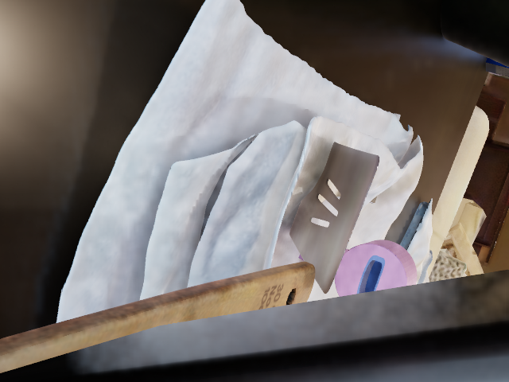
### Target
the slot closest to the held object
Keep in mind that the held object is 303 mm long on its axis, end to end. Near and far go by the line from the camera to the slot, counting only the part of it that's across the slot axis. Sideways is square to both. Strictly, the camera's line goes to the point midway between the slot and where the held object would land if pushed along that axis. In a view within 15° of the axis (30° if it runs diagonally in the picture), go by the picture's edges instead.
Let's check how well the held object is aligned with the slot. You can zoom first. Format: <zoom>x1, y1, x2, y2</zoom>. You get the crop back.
<zoom>200, 140, 440, 380</zoom>
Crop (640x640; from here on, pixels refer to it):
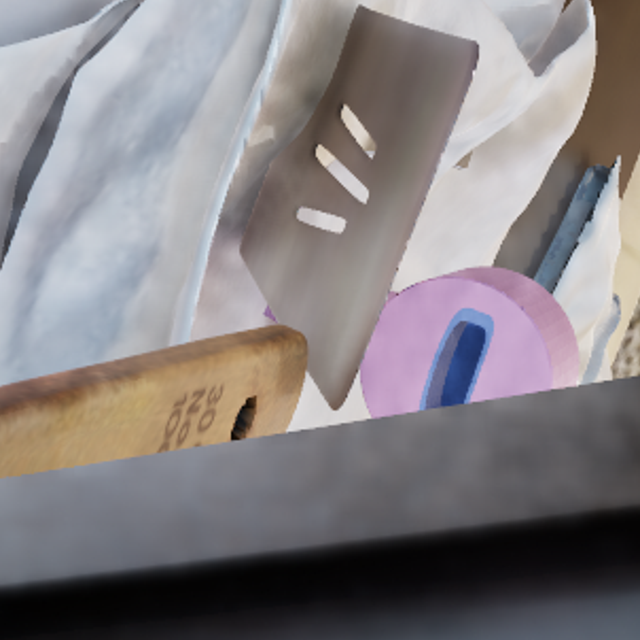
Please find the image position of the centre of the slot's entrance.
(453, 375)
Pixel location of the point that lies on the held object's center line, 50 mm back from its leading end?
(121, 448)
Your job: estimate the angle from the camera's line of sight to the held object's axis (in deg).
23 deg
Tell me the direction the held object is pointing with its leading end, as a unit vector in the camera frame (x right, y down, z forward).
[0.44, 0.01, 0.90]
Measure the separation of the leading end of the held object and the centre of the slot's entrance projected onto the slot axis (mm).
103 mm
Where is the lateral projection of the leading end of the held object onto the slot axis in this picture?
(280, 466)
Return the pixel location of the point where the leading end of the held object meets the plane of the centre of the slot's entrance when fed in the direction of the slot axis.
(451, 323)
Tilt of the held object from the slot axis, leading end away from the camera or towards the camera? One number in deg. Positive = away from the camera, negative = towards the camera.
-1
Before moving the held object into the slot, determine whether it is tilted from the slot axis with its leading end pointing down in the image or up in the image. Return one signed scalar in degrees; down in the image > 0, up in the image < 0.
1
